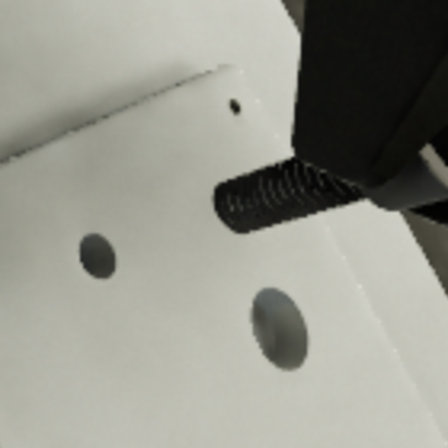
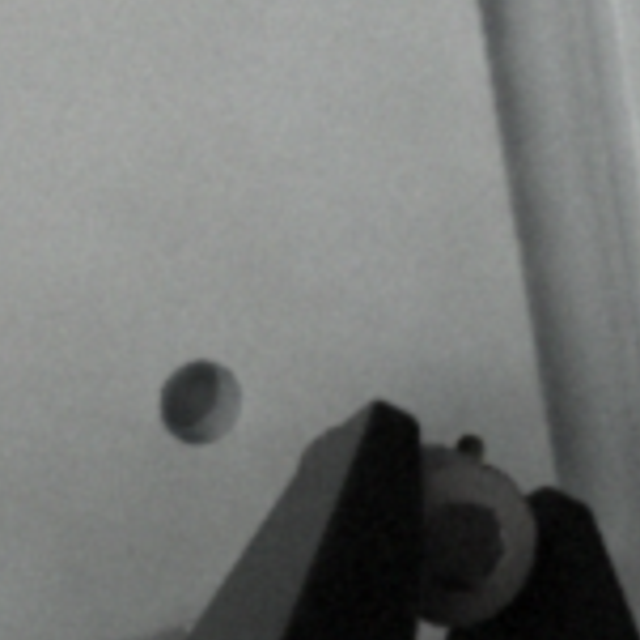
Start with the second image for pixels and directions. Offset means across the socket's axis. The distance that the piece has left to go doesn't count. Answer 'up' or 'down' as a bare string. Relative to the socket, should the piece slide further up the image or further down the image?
up
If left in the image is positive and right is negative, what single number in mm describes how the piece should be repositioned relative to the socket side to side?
+4 mm
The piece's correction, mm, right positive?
-4 mm
